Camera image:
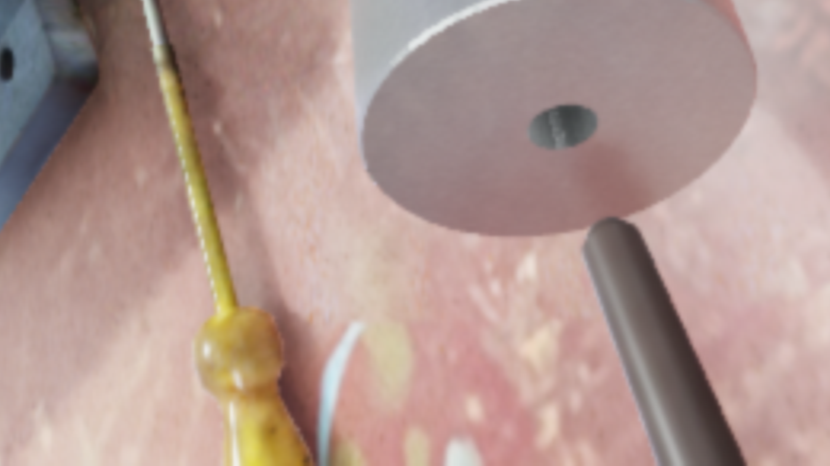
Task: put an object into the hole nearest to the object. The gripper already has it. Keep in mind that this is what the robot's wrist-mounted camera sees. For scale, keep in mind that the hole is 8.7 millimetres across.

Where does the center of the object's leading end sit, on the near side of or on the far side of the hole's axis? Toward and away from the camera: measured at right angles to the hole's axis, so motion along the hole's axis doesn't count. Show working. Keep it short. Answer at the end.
Leading end at (605, 228), hole at (562, 127)
Gap along the axis ≈ 17.8 mm
Pushed straight in, it lands at (575, 100)
Its miss has a component of 23.8 px to the near side
Scale that way ≈ 5.03 px/mm
Offset = 23.8 / 5.03 = 4.7 mm
=> near side

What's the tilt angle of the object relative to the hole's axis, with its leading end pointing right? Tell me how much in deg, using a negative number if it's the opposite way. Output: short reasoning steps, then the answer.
Leading end at (605, 228)
20 mm back along its center line: (673, 397)
If it were straight, that would be at (647, 408)
The difference has a component of 27.7 px right
At about 10.56 px/mm, that's 27.7 / 10.56 = 2.6 mm
Its back end leans asin(2.6 / 20) = 7° that way, so its leading end points left
=> -7
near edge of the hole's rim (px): (557, 105)
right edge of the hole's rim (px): (598, 119)
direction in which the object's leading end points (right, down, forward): [-0.30, -0.65, 0.69]
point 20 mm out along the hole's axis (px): (594, 272)
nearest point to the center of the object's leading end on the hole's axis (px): (591, 255)
